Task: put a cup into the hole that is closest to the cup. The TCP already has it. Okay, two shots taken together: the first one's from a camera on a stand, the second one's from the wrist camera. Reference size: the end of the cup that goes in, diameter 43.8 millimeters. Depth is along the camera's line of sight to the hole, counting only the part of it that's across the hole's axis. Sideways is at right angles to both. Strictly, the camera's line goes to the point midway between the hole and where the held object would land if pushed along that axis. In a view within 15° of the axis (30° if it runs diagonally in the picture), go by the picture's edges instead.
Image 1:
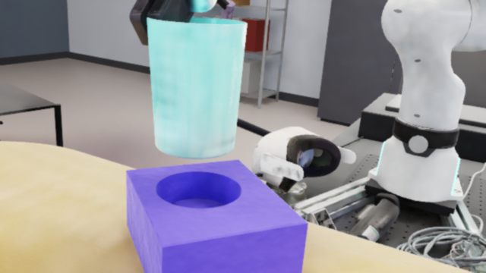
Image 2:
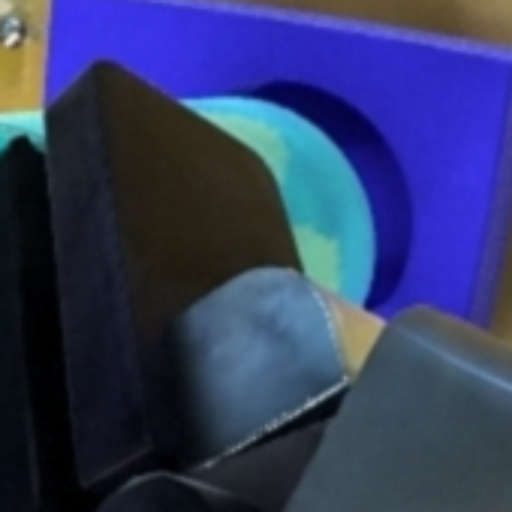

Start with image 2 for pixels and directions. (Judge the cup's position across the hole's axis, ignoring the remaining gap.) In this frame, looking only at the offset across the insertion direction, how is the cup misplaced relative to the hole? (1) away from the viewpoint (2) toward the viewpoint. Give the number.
2
